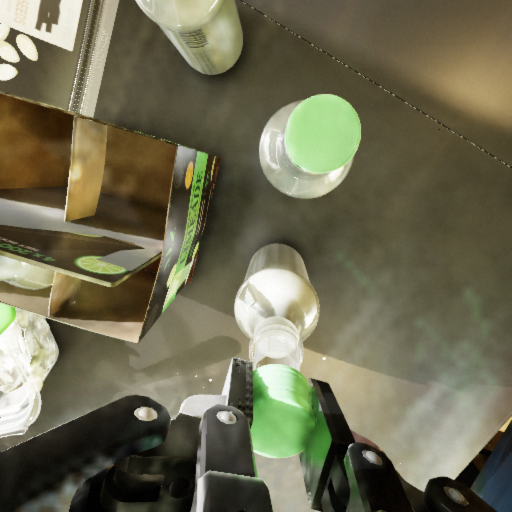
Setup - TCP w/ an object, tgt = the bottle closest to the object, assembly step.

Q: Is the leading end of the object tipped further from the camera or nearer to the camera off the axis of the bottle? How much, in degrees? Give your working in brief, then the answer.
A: If it were straight, the object would be seen about 35° from end-on
It's seen about 41° from end-on
Its rear end leans 41 - 35 = 6° further from the camera, so its leading end points nearer to the camera
Answer: Nearer, 6°
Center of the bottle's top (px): (275, 372)
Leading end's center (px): (276, 392)
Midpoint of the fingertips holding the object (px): (273, 393)
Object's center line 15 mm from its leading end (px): (276, 424)
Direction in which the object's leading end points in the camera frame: [0.05, -0.33, 0.94]
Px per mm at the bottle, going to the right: 2.5
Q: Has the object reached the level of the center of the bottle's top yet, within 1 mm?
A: No
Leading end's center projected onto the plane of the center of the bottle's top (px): (276, 372)
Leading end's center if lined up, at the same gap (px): (275, 391)
